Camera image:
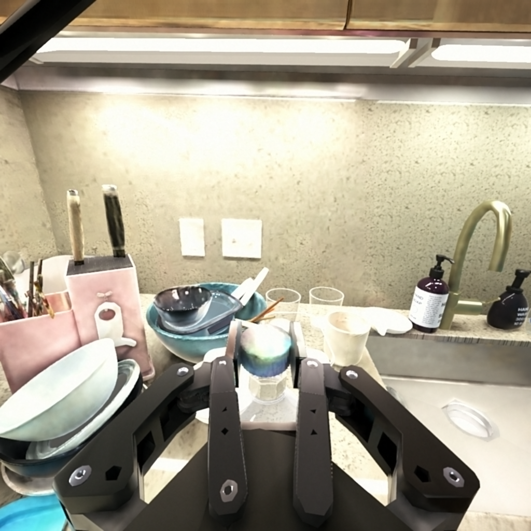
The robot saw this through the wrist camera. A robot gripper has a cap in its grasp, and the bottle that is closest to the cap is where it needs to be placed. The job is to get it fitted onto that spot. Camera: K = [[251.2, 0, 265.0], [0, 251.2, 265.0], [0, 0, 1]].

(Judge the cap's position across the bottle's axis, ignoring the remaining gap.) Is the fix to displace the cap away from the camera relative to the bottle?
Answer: Yes
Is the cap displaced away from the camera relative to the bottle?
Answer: No
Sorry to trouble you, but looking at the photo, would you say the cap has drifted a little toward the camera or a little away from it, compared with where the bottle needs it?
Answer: toward
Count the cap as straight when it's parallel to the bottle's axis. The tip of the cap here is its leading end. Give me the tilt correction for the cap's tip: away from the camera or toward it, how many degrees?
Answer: Toward the camera, 4.2°
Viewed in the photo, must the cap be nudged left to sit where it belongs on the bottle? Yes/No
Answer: No
